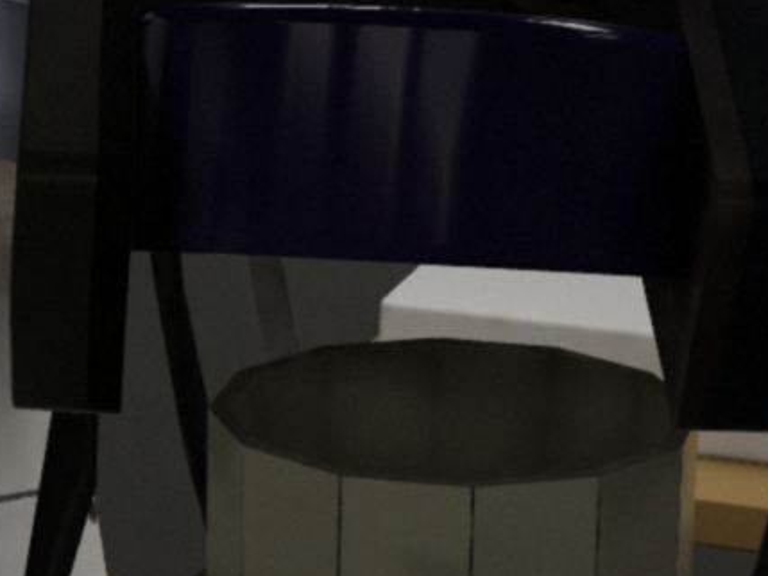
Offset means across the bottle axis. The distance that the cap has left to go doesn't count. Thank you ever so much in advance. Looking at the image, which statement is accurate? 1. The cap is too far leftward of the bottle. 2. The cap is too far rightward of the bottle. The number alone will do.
1
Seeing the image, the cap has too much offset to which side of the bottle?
The left
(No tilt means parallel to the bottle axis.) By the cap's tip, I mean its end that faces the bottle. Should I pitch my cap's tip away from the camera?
Yes.
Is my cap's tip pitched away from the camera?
No.
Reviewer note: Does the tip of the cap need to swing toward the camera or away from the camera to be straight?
The tip needs to swing 15° away from the camera.
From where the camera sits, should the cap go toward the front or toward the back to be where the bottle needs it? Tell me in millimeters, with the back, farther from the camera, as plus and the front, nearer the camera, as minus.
+4 mm
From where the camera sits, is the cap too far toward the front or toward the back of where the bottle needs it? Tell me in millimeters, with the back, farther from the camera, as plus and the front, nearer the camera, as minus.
-4 mm
